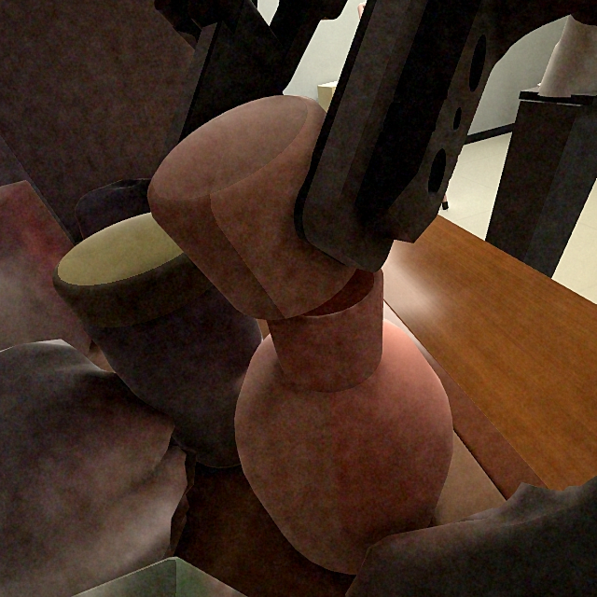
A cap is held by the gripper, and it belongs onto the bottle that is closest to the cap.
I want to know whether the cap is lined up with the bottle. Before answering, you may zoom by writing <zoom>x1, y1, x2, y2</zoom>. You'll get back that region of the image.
<zoom>110, 60, 430, 380</zoom>
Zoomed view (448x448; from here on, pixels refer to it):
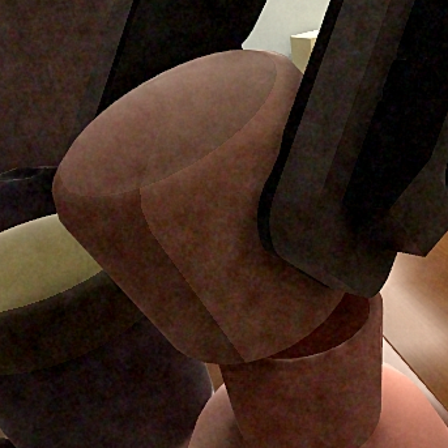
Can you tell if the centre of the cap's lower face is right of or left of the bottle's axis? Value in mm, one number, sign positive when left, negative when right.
6.0
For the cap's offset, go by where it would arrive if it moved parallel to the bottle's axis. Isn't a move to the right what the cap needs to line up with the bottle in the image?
Yes
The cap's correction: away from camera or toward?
Toward the camera.
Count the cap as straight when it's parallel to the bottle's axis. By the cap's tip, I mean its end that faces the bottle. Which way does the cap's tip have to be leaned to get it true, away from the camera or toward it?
Toward
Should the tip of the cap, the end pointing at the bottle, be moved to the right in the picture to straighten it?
No
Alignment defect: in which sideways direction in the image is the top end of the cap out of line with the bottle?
Left
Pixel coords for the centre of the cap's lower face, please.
(250, 276)
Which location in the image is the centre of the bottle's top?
(292, 306)
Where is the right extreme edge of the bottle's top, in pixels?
(380, 290)
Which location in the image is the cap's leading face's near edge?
(267, 357)
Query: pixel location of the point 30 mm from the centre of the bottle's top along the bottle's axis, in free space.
(264, 115)
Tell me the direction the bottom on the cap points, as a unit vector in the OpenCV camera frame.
[0.34, 0.57, 0.75]
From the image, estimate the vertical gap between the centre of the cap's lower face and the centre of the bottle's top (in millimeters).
6.4 mm
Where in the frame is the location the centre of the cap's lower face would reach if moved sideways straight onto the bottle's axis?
(288, 274)
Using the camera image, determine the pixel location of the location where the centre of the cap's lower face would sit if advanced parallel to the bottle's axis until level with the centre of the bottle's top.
(257, 307)
